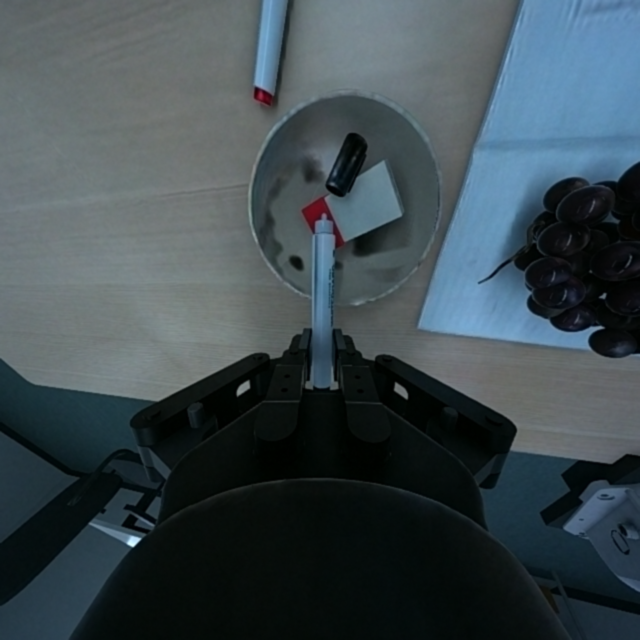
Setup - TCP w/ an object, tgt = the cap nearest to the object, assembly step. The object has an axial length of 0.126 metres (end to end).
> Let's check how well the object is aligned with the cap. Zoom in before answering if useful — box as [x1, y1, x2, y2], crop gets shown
[250, 150, 410, 310]
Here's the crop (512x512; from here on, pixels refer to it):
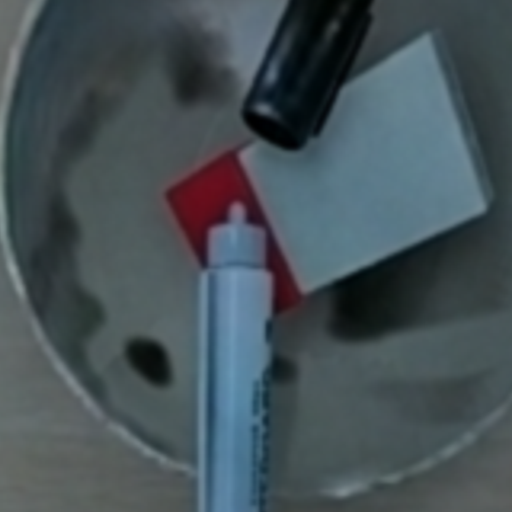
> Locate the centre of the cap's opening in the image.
[271, 132]
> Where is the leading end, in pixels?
[237, 203]
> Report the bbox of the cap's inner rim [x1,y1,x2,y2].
[243, 113, 299, 150]
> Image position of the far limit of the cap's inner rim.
[267, 141]
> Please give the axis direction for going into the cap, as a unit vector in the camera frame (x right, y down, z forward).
[0.44, -0.87, -0.21]
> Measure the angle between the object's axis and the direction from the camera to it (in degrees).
76.2
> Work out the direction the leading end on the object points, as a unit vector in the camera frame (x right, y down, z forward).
[0.01, -0.98, -0.22]
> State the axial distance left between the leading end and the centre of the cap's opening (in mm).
16
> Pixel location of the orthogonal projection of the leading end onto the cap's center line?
[237, 208]
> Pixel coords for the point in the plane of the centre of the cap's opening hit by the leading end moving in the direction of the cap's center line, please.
[273, 123]
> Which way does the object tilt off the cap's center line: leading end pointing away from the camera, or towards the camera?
away
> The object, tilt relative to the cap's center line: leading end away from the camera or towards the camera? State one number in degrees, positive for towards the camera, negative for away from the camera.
-3.3
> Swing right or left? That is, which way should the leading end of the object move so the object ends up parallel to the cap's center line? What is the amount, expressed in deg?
25.1° right
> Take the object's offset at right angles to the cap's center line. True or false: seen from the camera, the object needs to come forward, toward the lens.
False
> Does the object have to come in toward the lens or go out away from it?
out
